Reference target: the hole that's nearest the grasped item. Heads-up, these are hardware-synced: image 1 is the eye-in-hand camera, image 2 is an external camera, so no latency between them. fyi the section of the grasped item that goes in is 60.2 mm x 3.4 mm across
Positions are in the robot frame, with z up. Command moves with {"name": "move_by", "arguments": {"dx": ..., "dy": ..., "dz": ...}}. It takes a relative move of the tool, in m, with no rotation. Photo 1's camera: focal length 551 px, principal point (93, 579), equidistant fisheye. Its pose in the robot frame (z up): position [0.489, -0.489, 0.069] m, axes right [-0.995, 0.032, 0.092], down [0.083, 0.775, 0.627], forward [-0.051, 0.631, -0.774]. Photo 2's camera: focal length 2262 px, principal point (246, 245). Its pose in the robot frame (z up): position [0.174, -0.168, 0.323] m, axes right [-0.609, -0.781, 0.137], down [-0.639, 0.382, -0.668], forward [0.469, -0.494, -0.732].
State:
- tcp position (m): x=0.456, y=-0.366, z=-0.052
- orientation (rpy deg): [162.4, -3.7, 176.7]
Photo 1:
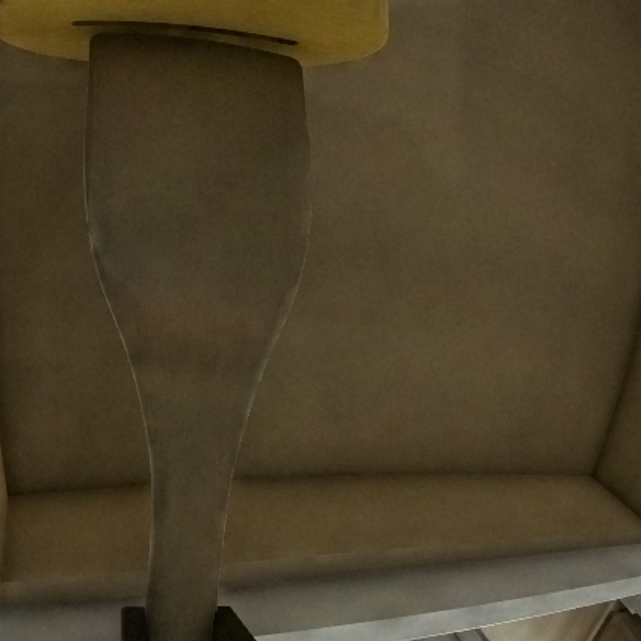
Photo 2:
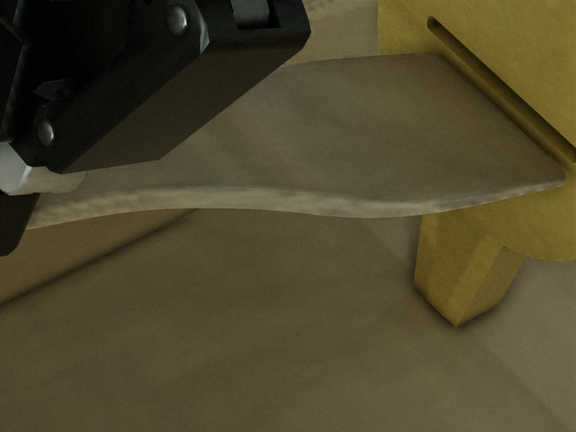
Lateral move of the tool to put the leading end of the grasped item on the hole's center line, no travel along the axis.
{"name": "move_by", "arguments": {"dx": 0.004, "dy": 0.000, "dz": 0.006}}
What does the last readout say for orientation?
[162.4, -3.7, 176.7]
